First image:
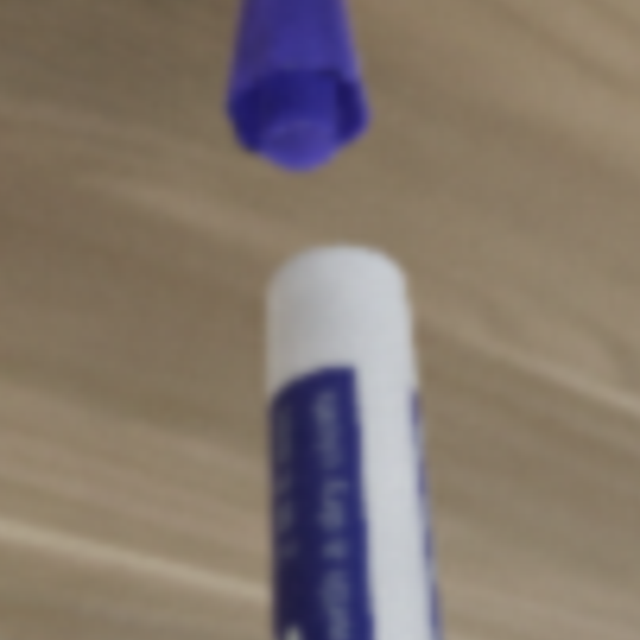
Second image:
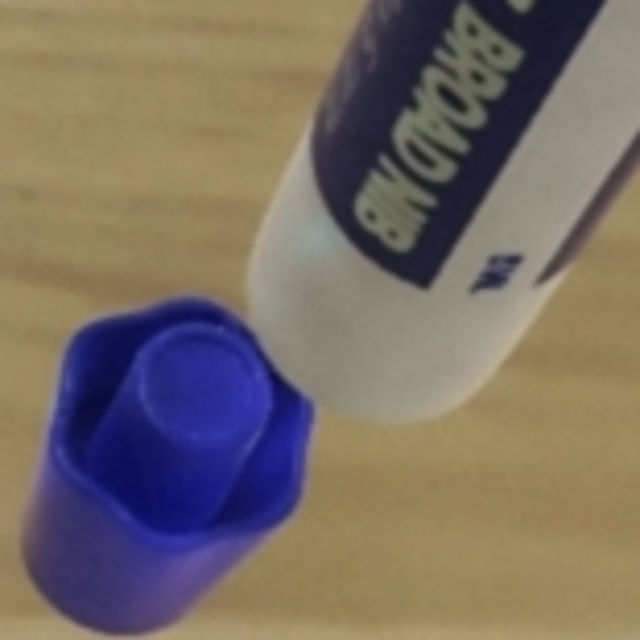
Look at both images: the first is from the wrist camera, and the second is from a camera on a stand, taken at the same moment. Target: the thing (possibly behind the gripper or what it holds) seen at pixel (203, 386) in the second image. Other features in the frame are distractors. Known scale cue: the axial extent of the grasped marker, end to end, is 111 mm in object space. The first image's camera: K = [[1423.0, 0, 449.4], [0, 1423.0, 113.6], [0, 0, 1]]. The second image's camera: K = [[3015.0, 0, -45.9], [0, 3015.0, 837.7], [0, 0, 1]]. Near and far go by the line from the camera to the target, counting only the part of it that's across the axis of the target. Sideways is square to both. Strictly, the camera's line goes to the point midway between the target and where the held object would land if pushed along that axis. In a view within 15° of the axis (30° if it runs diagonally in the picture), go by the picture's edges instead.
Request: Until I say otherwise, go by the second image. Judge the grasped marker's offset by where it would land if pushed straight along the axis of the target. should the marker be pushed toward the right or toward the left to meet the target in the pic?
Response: toward the left
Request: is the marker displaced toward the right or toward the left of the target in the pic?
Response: toward the right
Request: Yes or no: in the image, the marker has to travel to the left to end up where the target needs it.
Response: Yes
